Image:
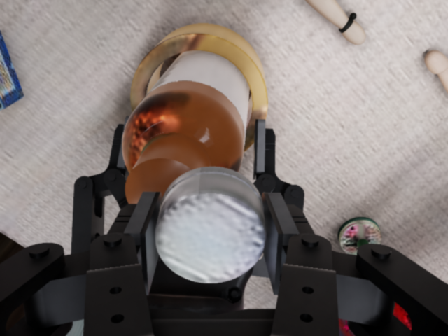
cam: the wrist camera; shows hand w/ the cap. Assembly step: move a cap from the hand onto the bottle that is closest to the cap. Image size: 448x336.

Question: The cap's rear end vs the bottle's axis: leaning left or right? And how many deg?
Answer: right, 4 deg

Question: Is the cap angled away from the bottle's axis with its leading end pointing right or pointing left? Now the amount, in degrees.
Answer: left, 4 deg

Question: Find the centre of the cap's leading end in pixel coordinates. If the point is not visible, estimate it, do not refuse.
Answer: (212, 212)

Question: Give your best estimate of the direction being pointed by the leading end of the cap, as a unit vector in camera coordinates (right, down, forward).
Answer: [-0.03, -0.43, 0.90]

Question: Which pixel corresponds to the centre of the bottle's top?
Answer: (164, 194)

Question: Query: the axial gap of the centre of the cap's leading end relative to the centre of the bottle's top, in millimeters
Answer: 11.9 mm

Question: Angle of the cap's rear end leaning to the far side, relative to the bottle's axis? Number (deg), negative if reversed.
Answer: -3

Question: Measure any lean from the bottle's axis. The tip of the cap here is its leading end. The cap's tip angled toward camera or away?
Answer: away

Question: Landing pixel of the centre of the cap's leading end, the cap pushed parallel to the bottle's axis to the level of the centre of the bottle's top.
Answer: (214, 196)

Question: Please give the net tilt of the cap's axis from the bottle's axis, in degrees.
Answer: 5 deg
